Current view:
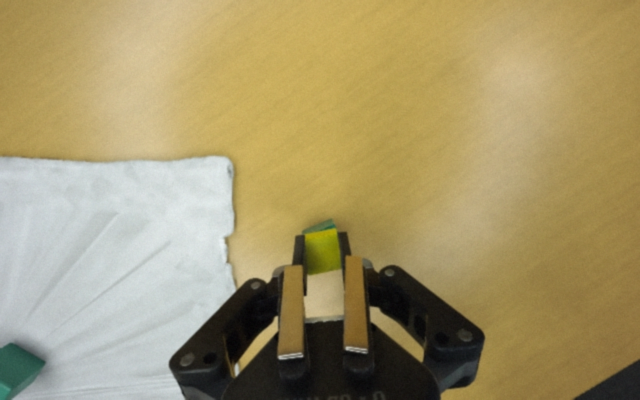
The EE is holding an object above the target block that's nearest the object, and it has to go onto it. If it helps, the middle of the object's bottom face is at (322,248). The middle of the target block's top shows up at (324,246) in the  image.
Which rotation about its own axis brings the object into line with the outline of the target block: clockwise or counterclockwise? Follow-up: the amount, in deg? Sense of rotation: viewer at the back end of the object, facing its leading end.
counterclockwise, 11°
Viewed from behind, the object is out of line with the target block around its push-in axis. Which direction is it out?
Clockwise
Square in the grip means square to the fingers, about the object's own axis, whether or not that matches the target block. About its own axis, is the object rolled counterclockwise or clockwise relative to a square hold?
counterclockwise
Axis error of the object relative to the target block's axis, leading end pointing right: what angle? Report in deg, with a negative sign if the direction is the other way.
2
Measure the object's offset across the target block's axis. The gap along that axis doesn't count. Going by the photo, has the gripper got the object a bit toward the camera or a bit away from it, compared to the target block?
A bit toward the camera, 4.9 mm.
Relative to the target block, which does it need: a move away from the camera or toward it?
away
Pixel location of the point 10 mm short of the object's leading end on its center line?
(322,252)
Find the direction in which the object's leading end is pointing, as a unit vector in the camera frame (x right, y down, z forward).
[-0.01, -0.16, 0.99]
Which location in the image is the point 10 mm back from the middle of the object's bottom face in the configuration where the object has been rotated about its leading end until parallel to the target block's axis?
(322,252)
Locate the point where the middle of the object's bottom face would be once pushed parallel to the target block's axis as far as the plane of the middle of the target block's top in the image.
(321,241)
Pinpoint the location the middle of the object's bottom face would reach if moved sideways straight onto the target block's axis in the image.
(325,254)
